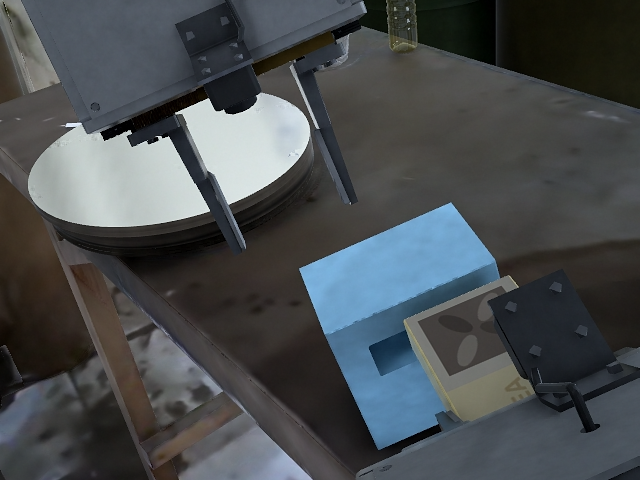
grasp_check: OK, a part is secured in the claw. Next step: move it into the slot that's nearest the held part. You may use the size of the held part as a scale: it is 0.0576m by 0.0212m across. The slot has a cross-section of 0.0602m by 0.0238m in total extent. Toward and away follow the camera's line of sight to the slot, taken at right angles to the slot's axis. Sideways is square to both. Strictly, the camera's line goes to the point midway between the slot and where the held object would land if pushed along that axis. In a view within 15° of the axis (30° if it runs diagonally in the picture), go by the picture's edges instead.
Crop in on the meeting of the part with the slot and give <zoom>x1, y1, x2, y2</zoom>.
<zoom>330, 160, 640, 470</zoom>
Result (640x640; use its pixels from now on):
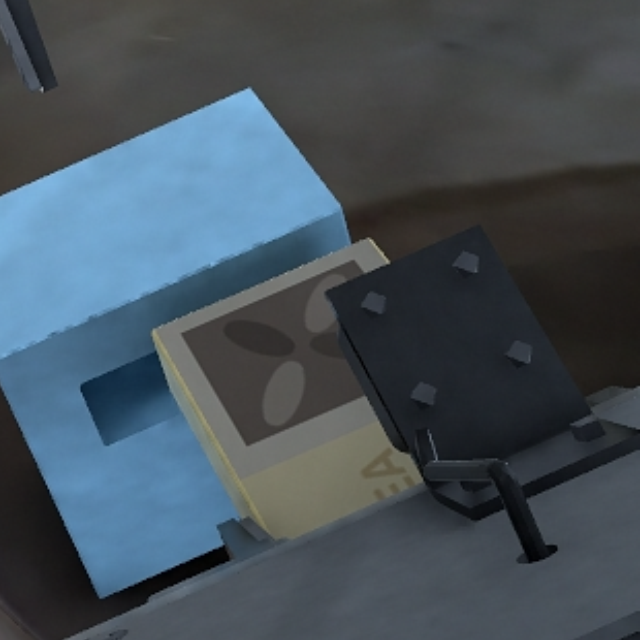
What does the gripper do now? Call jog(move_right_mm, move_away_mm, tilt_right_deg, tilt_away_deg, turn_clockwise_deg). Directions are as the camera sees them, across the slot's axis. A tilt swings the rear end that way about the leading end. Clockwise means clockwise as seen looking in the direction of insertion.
jog(-21.6, 17.8, -1, 0, -2)
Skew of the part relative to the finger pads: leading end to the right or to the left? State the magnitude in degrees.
right, 1°
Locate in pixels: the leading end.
[268, 312]
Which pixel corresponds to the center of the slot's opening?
[199, 369]
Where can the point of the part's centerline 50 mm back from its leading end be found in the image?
[359, 449]
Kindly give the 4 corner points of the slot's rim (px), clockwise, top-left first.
[78, 385], [298, 288], [317, 354], [104, 447]
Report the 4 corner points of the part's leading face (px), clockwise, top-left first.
[148, 328], [369, 234], [383, 298], [169, 389]
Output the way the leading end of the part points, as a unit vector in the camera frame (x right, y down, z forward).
[-0.25, -0.52, 0.82]
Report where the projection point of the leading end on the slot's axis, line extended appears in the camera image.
[218, 402]
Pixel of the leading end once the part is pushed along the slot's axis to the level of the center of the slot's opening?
[248, 281]
